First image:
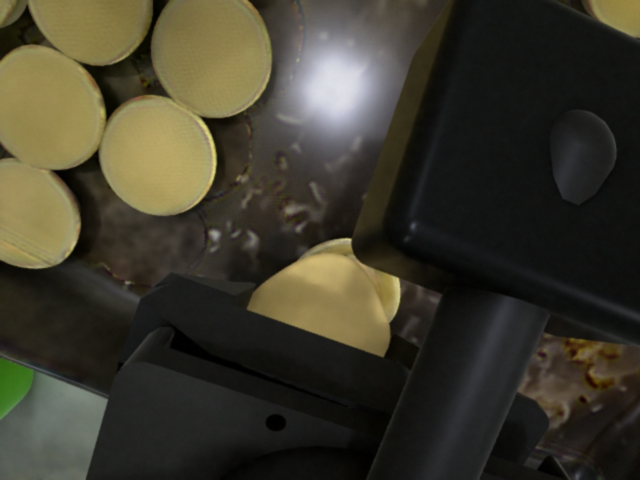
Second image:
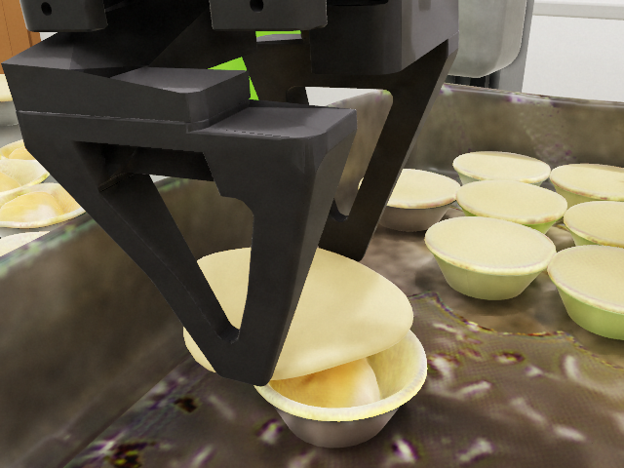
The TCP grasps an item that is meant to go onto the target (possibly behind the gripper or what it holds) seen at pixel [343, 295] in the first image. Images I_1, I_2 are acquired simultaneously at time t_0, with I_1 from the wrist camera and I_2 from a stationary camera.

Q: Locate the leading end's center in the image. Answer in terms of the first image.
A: (320, 322)

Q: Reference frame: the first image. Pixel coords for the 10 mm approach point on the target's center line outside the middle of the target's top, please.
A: (344, 303)

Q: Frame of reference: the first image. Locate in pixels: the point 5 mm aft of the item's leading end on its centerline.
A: (319, 327)

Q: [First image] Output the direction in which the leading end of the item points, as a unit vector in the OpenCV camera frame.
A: [0.01, -0.29, 0.96]

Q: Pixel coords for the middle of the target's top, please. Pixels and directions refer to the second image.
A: (334, 349)

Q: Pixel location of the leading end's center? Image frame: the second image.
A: (296, 314)

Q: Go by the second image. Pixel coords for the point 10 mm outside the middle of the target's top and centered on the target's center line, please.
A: (334, 320)

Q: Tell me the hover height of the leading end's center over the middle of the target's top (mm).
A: 5 mm

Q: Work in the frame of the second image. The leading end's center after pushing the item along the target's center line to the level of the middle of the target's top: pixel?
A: (296, 328)

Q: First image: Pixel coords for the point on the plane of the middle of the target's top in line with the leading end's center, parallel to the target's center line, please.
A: (320, 317)

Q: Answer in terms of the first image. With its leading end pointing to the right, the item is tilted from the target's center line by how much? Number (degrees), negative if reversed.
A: 0

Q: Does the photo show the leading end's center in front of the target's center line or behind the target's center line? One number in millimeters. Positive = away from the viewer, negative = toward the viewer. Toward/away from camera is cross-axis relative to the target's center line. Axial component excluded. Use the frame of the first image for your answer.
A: 11

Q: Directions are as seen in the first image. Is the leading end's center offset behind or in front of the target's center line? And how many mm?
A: Behind, 11 mm

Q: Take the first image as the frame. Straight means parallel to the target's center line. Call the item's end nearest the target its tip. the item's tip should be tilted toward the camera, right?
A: no

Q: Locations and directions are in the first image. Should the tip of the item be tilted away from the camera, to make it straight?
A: Yes

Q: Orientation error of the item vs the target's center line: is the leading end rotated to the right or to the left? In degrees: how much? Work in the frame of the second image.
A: Right, 3 degrees
